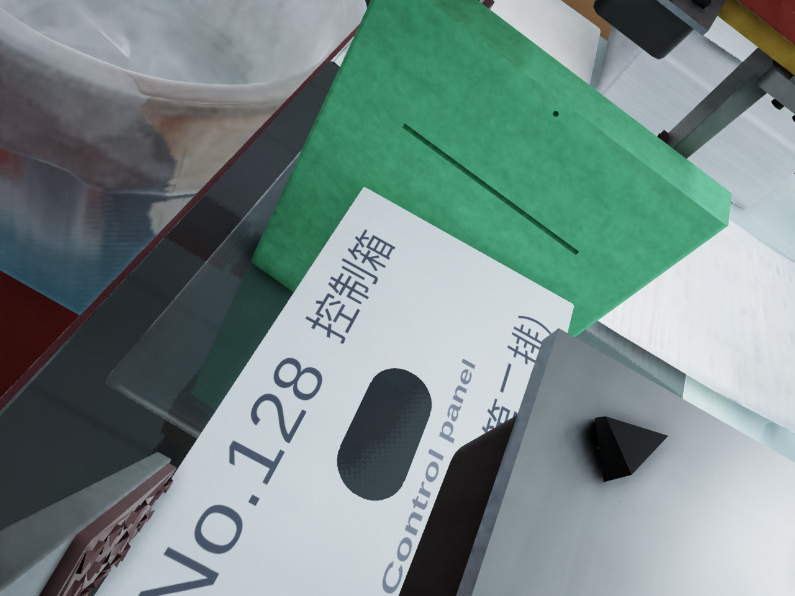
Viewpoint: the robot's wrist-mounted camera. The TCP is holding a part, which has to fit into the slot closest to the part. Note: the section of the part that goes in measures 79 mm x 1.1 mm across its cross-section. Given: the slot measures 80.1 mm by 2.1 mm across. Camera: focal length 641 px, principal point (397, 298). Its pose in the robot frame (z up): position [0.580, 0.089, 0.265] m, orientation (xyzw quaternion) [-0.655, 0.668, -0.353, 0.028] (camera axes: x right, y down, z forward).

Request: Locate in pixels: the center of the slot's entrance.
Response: (491, 190)
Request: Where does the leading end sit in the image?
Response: (469, 246)
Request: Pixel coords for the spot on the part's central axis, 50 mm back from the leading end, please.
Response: (420, 360)
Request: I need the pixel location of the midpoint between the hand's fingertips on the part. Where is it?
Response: (316, 591)
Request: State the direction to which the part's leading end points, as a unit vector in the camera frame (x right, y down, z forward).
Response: [0.35, -0.68, 0.64]
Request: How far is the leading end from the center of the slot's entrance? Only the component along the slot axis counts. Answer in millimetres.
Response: 36.9 mm
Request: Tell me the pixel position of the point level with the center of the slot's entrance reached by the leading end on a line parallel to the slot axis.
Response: (502, 187)
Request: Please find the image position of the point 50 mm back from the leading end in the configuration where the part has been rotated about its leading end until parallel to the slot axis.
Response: (410, 352)
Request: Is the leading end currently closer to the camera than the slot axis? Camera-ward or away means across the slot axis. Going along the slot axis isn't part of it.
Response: yes
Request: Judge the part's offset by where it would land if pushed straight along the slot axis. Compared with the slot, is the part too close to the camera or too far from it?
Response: Too close
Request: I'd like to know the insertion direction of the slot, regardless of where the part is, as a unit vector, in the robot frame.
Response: [0.82, -0.57, 0.00]
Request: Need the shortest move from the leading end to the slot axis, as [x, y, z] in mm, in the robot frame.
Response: [1.4, 2.0, -3.9]
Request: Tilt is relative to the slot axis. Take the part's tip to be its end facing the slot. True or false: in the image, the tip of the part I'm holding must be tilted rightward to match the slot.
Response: True
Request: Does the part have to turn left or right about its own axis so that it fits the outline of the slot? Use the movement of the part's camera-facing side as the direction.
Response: right
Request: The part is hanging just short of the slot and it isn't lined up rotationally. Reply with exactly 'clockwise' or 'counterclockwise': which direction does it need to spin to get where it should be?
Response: clockwise
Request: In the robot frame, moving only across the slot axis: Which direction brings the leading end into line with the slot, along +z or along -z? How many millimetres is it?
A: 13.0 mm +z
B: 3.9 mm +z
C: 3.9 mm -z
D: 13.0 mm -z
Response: C
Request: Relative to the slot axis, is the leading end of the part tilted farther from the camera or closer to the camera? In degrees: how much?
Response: closer, 1 deg
